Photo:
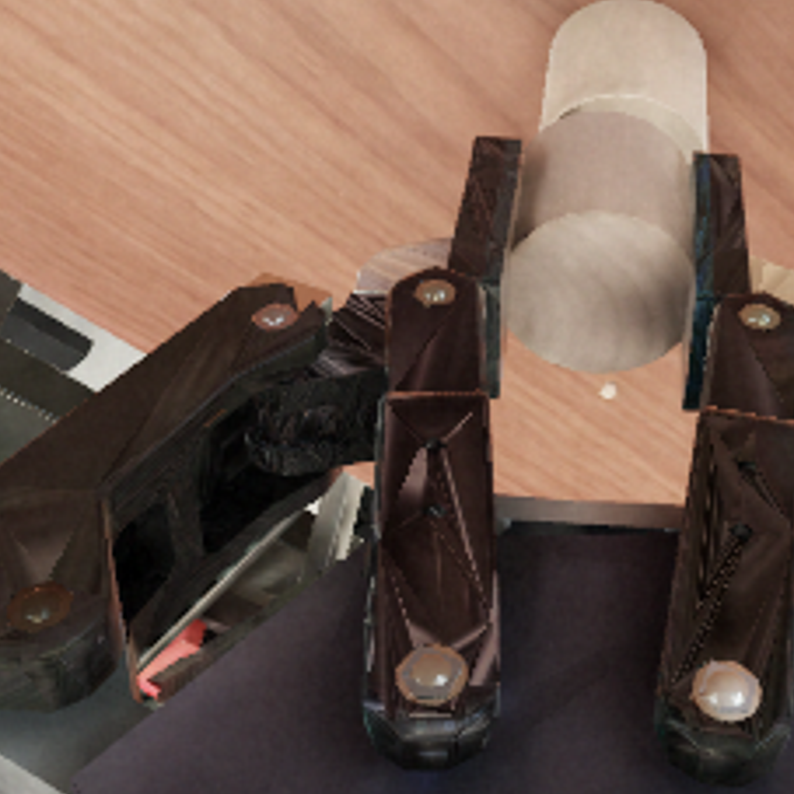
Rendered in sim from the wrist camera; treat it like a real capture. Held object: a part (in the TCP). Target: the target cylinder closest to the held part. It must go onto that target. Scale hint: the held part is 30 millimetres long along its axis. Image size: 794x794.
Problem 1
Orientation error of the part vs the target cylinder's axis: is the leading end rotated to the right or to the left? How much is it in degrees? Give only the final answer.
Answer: 1° left
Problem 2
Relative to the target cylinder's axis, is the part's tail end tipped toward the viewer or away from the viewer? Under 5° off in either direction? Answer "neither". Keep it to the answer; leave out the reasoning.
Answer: Toward
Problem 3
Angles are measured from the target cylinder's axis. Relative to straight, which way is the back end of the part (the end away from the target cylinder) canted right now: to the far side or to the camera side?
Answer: Camera side
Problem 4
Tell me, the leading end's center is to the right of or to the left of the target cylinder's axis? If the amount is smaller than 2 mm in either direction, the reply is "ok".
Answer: Left
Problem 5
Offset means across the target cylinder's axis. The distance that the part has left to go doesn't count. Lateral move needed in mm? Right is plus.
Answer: 2.9 mm
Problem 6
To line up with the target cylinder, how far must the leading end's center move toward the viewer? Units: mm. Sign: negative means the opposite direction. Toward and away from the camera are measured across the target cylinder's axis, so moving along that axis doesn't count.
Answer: -2.6
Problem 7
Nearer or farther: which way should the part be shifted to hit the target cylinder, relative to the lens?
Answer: Farther
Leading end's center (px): [603, 187]
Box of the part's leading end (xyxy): [514, 109, 691, 259]
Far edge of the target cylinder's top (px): [617, 228]
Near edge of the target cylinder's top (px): [626, 95]
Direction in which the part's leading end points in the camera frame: [0.01, -0.53, 0.85]
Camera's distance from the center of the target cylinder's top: 21.7 cm
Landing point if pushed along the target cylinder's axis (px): [605, 152]
